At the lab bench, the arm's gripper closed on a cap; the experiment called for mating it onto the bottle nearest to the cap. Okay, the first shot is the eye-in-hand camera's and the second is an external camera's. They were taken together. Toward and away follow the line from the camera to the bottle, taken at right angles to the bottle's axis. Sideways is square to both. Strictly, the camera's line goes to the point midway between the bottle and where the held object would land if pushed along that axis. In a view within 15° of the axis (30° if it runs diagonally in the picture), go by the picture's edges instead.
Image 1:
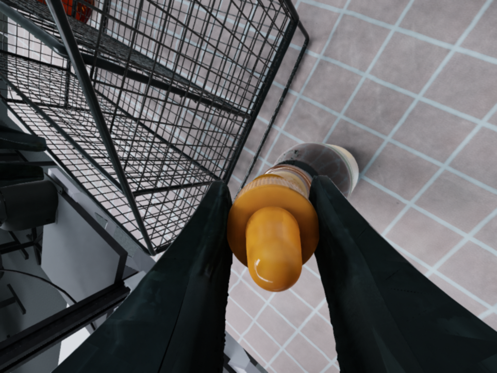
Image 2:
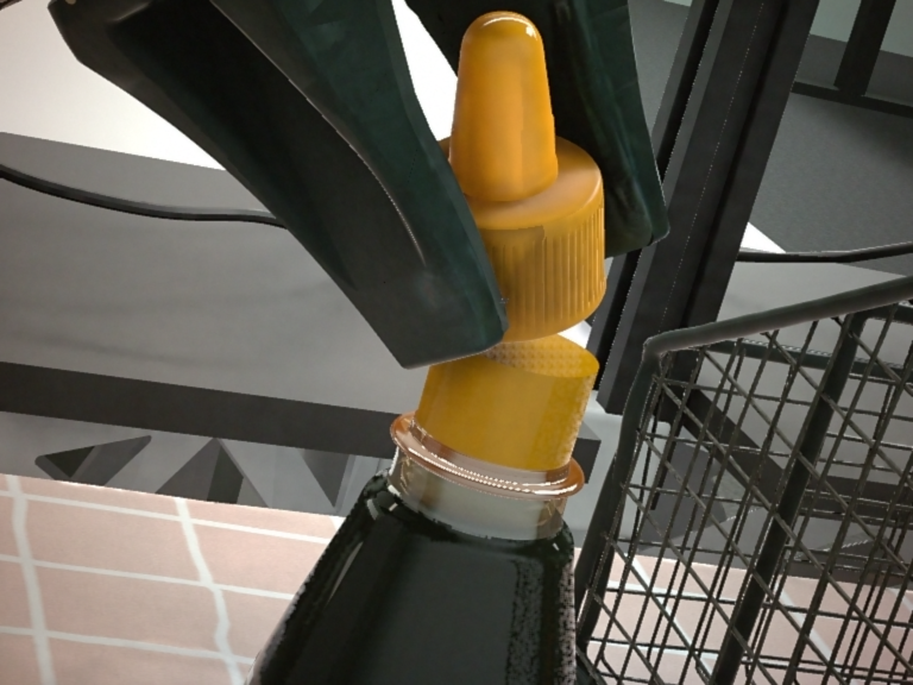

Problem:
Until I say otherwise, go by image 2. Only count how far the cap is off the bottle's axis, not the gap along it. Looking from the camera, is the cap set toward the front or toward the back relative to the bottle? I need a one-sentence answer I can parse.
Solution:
It is set toward the front.

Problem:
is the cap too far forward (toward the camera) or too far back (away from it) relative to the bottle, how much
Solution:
too far forward, 1.1 mm

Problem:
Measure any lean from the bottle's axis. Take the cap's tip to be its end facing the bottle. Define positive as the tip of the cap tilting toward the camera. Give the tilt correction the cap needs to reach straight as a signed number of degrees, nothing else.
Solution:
20

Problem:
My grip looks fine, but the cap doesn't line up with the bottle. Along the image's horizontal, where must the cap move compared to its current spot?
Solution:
To the right of it.

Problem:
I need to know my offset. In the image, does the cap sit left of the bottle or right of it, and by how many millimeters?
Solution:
Left of it, 5.2 mm

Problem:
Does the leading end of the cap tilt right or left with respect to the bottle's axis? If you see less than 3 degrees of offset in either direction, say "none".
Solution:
right

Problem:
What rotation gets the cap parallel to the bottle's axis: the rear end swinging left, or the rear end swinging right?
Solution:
right
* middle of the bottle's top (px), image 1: (270, 202)
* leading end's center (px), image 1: (271, 216)
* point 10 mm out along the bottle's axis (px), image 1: (260, 207)
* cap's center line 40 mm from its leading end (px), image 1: (273, 261)
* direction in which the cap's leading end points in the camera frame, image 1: [0.09, -0.12, 0.99]
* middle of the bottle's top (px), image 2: (520, 344)
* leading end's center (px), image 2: (502, 284)
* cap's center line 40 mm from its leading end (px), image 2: (502, 54)
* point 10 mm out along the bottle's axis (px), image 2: (538, 284)
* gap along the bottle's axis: 0.86 cm
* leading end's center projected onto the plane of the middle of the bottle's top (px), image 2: (487, 336)
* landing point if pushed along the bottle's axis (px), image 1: (278, 210)

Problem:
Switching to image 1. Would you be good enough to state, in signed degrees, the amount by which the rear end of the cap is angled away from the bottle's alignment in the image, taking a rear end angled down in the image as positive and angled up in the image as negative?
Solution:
+11°

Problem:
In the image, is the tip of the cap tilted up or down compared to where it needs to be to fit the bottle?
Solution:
up

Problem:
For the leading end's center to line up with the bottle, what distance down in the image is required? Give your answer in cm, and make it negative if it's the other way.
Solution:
-0.51

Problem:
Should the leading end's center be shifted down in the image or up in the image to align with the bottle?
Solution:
up
